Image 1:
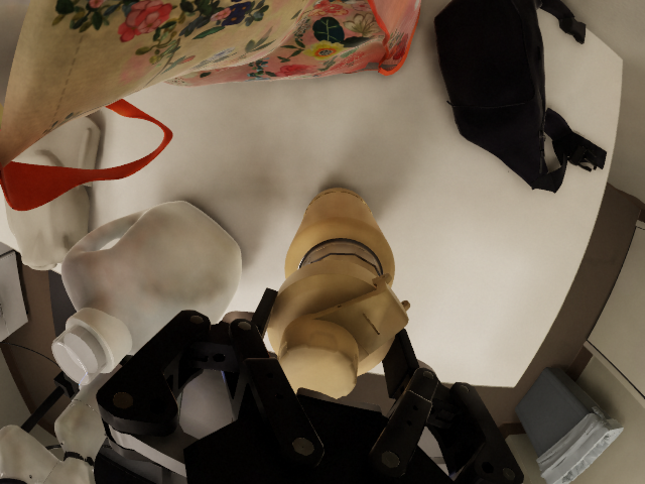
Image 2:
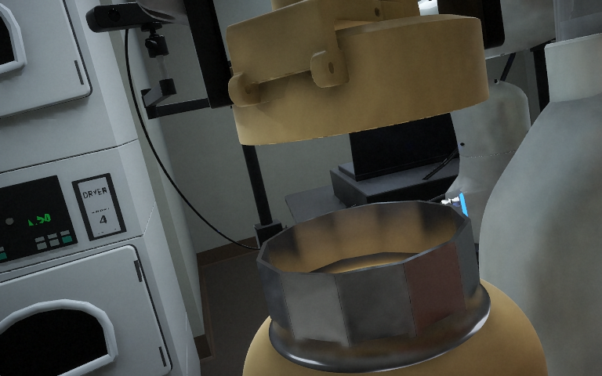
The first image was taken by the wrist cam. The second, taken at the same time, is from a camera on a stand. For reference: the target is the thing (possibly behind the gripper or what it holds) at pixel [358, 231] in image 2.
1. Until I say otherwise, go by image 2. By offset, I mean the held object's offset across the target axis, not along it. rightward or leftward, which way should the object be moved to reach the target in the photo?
leftward

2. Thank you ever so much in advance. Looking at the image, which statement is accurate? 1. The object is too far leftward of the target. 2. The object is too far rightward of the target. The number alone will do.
2

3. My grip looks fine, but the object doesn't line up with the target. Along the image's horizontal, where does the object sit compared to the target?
To the right of it.

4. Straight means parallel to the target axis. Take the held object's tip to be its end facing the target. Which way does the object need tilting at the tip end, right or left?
Right
